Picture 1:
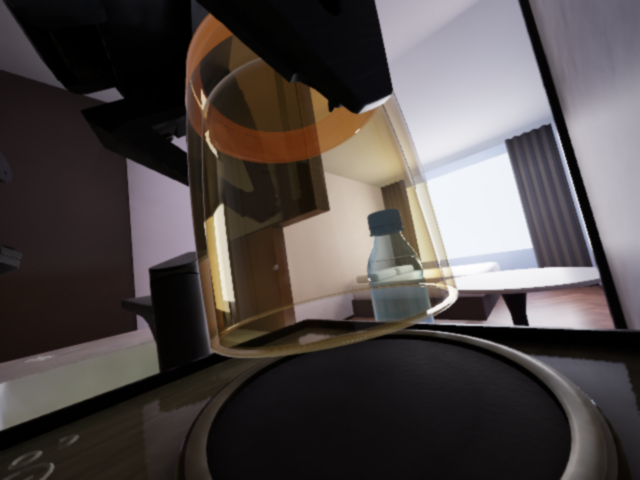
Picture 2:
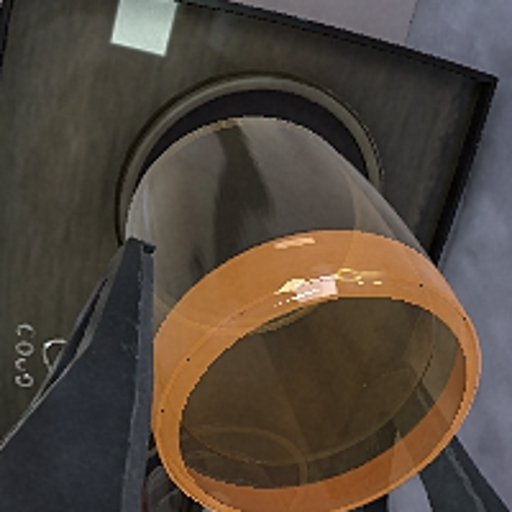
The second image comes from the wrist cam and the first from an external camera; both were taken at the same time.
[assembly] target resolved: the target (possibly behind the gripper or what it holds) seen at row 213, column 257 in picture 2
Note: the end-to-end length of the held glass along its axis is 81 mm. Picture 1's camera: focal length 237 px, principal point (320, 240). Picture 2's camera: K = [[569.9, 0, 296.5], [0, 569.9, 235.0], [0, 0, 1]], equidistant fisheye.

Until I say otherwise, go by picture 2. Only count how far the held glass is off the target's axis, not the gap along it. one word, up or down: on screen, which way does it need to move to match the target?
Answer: down

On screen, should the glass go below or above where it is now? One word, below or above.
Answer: below

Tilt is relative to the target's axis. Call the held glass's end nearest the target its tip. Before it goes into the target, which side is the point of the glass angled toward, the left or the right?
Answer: It's angled toward the right.

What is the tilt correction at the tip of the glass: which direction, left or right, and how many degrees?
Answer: Left, 3°

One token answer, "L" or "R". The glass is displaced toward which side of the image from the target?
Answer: L

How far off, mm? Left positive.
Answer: 7.7 mm

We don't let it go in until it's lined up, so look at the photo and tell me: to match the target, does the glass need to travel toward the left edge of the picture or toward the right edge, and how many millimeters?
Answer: Toward the right edge, 7.7 mm
